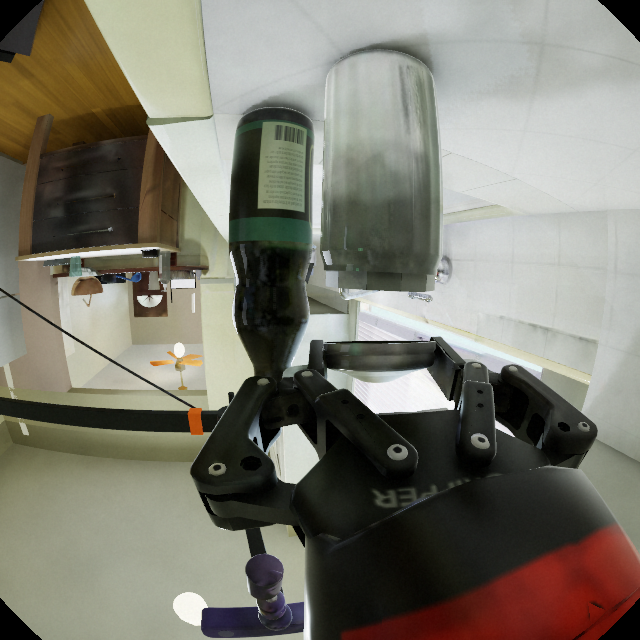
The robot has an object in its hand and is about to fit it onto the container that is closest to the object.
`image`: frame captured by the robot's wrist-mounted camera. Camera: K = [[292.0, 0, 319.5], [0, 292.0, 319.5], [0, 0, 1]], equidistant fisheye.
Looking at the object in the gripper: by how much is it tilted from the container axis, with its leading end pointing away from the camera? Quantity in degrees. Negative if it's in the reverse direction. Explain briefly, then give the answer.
Leading end at (377,341)
20 mm back along its center line: (377,376)
If it were straight, that would be at (374,374)
The difference has a component of 2.6 px toward the camera
At about 0.59 px/mm, that's 2.6 / 0.59 = 4.4 mm
Its tail end leans asin(4.4 / 20) = 13° that way, so its leading end points away from the camera
Answer: +13
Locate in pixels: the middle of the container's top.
(379,287)
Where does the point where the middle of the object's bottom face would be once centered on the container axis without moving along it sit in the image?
(376,341)
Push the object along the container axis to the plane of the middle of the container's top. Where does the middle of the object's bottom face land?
(380,287)
